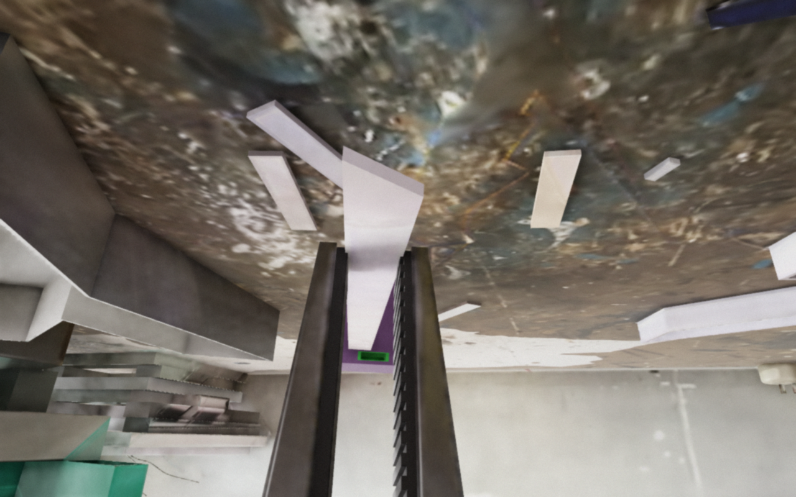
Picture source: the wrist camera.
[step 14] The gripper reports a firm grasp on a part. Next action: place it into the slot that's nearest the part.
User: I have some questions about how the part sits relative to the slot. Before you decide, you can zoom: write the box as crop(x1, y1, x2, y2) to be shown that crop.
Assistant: crop(310, 290, 410, 390)
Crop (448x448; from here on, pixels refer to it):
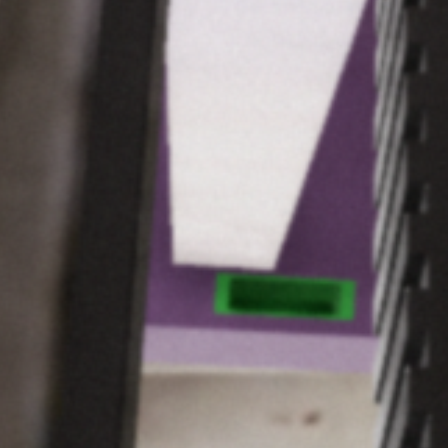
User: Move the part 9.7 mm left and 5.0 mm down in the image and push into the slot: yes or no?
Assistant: No. That move goes the wrong way. Tilt the part's back end 2.8° up in the image, pivoting on its leading end. Move the part 9.7 mm right and 5.0 mm down in the image. Then push it straight in.
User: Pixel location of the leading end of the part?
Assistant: (224, 257)
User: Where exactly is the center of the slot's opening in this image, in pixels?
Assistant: (285, 296)
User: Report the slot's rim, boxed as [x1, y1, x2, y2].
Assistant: [227, 277, 341, 315]
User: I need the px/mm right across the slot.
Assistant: 6.5
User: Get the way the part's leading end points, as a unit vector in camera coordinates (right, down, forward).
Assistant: [-0.10, 0.33, 0.94]
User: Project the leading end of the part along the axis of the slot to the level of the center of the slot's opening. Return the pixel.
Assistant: (223, 263)
